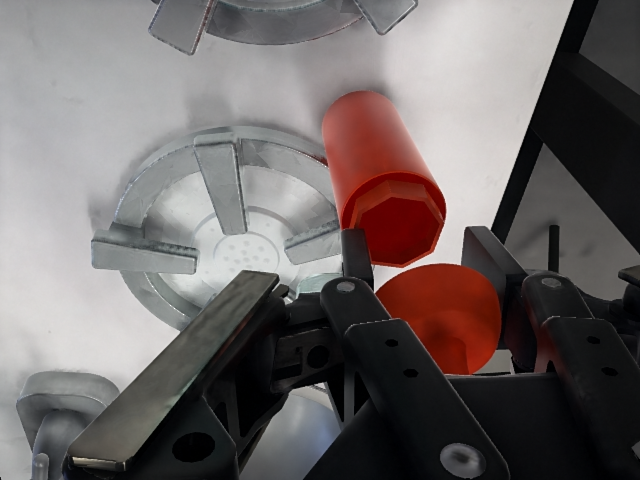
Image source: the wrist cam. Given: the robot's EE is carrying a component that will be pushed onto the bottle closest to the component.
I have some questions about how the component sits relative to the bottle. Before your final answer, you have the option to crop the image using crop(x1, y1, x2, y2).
crop(280, 100, 560, 380)
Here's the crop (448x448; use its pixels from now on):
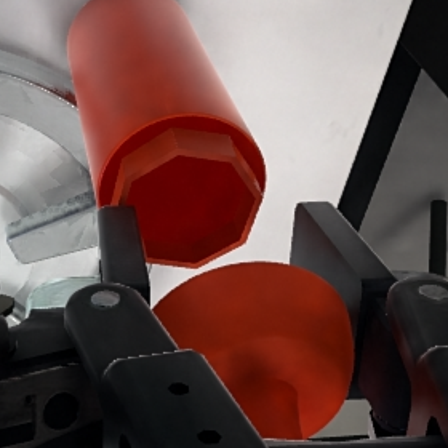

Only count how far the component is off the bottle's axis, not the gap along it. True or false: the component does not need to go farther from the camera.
True

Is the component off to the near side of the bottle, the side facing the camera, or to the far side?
far

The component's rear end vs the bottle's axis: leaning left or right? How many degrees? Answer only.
0°

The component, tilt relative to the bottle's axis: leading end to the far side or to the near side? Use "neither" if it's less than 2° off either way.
neither
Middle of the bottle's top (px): (187, 212)
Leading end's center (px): (241, 341)
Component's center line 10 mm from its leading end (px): (253, 387)
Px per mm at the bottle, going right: 5.2
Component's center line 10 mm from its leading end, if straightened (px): (253, 386)
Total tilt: 1°
